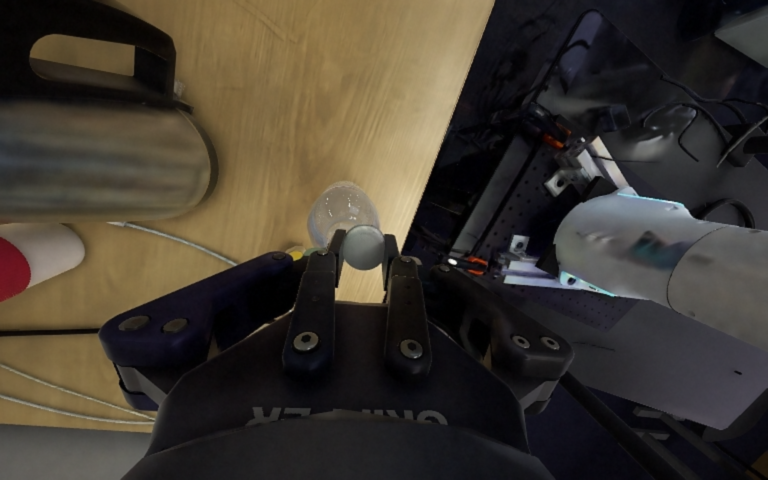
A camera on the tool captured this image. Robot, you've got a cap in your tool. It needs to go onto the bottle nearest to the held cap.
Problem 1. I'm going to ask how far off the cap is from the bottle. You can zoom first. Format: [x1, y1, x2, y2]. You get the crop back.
[300, 170, 430, 300]
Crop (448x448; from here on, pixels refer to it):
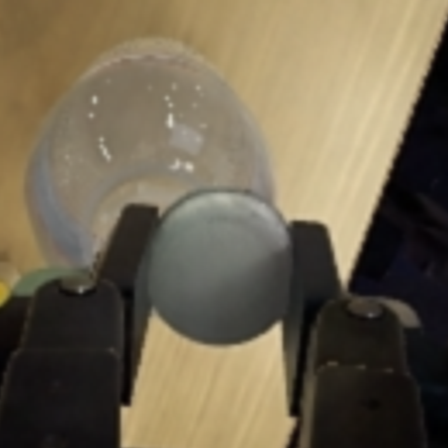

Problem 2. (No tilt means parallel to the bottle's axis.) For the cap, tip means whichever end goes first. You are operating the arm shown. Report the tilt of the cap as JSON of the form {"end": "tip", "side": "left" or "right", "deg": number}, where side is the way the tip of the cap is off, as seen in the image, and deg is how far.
{"end": "tip", "side": "right", "deg": 5}

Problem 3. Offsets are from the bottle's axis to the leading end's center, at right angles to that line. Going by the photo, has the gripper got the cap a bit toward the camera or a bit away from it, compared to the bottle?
A bit away from the camera, 1.5 mm.

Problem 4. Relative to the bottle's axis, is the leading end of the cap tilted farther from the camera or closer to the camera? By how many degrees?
0°

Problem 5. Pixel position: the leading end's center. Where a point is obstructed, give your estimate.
(222, 257)

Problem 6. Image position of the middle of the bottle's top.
(153, 248)

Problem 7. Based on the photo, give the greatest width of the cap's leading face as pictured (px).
149 px

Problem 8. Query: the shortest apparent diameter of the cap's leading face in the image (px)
139 px

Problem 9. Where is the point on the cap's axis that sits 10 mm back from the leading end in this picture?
(221, 275)

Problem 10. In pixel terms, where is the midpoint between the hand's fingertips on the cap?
(222, 262)

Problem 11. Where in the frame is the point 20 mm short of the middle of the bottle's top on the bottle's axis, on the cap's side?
(153, 282)

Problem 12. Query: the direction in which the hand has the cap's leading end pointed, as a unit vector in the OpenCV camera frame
[-0.07, -0.31, 0.95]

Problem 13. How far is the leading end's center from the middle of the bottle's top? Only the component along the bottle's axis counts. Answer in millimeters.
6.3 mm

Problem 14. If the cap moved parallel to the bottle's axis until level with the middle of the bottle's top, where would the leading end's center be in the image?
(219, 247)

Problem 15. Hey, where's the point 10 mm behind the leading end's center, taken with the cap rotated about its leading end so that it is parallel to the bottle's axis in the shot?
(226, 274)

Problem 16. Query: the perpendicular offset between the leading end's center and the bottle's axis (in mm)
13.3 mm
